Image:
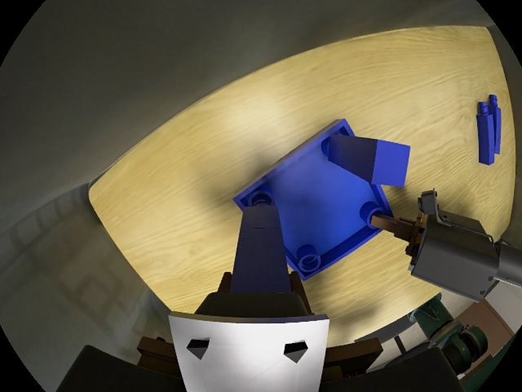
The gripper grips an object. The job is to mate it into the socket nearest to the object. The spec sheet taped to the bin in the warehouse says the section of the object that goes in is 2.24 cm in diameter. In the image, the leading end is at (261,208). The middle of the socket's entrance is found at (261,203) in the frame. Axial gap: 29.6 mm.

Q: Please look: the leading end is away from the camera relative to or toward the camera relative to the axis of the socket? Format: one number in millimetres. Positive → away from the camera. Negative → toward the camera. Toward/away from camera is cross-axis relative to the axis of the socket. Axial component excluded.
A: -5.3
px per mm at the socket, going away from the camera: 0.8
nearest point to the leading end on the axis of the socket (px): (261,213)
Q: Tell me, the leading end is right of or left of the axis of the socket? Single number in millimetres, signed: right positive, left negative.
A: 0.4
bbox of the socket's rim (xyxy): [251, 193, 272, 213]
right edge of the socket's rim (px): (272,203)
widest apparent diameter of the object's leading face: 20 px
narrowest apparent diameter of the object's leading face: 18 px
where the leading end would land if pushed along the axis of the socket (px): (262,199)
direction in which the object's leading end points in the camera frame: [0.00, -0.38, 0.92]
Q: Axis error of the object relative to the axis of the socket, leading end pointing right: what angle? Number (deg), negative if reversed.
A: -1
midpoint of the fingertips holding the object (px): (261,281)
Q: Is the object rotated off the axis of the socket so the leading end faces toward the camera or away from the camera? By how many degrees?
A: toward, 4°
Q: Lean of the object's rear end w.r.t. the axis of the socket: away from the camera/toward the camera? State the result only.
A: away
